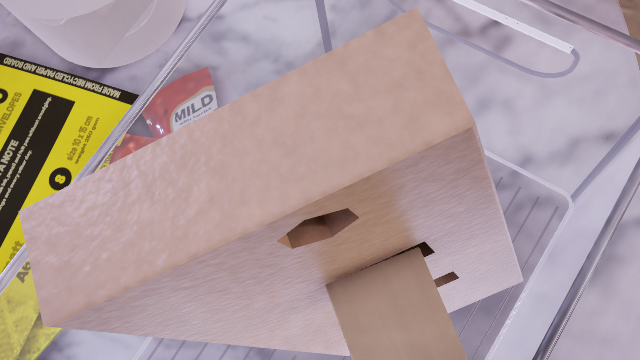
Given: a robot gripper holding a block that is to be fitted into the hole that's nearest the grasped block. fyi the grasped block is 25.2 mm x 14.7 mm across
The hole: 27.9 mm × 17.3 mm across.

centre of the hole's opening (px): (381, 268)
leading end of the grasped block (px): (374, 271)
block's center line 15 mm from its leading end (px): (396, 326)
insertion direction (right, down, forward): [-0.35, -0.87, 0.36]
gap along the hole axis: 0.9 mm
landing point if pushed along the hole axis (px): (373, 268)
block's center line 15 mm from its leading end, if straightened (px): (396, 326)
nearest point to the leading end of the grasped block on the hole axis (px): (382, 271)
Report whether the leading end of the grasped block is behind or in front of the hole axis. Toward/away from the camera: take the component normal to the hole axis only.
in front
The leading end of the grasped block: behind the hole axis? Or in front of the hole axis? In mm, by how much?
in front, 4.5 mm
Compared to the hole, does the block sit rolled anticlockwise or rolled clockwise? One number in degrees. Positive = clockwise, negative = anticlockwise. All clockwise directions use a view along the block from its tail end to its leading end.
8
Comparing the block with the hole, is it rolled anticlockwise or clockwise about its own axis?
clockwise
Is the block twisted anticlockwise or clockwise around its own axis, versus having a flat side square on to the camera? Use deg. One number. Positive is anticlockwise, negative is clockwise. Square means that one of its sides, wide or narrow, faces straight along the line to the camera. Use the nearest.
1
